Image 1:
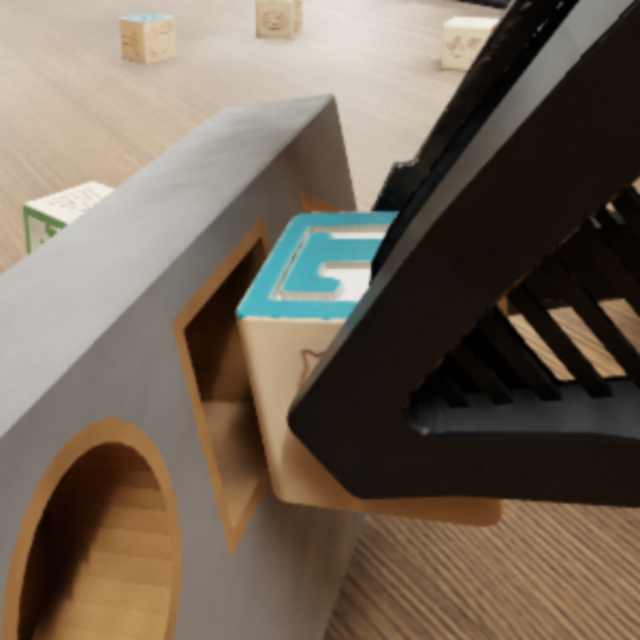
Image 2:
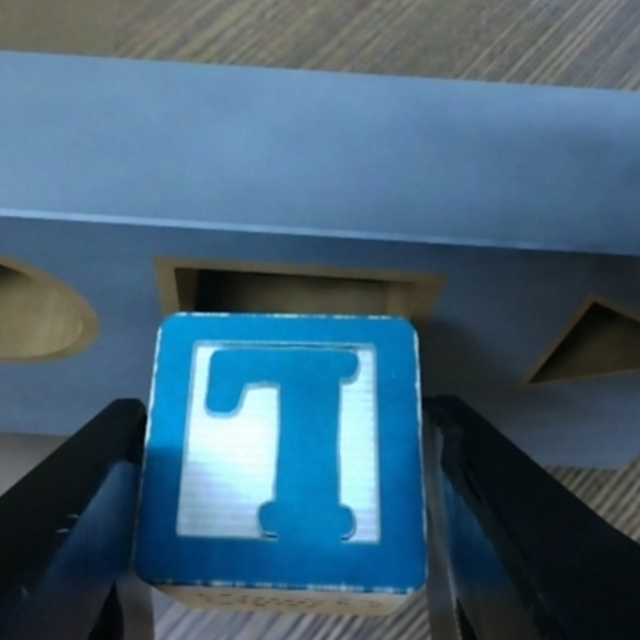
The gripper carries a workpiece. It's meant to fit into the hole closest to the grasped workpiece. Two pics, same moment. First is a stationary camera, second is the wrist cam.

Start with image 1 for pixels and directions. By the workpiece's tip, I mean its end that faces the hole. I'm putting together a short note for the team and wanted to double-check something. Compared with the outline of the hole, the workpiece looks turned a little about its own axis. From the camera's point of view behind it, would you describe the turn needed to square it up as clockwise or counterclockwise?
Clockwise
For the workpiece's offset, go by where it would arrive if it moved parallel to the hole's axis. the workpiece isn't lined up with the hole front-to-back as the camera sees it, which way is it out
forward, toward the camera
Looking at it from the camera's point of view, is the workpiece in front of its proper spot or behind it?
front
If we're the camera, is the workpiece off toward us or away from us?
toward us
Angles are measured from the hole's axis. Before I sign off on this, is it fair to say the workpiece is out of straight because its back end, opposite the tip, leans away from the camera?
Yes
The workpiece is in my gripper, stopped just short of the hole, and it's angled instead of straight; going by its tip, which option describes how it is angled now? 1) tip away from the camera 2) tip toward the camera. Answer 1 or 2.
2
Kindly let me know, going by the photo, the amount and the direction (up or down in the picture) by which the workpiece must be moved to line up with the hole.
Down, 3 mm
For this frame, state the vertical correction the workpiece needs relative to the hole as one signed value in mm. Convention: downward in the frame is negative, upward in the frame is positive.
-3 mm
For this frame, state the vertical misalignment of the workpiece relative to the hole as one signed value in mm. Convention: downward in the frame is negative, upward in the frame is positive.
+3 mm
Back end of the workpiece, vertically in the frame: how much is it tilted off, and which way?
2°, down
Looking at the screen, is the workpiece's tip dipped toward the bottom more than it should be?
No
